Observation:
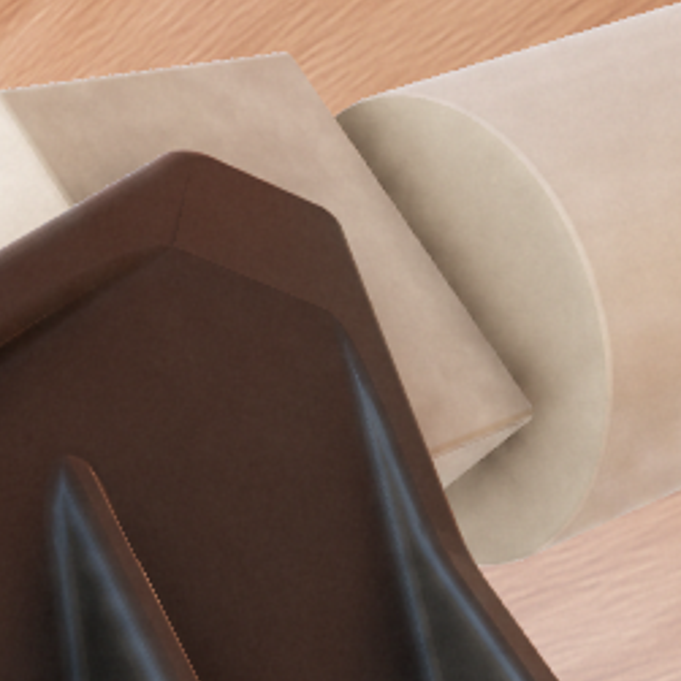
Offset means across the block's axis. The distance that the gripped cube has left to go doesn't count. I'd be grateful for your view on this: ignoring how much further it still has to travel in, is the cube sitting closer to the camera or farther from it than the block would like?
farther
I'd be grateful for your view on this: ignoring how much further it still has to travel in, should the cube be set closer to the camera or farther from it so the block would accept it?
closer
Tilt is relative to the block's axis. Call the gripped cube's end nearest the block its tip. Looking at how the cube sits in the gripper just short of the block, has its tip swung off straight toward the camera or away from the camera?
Its tip has swung 16.0° away from the camera.
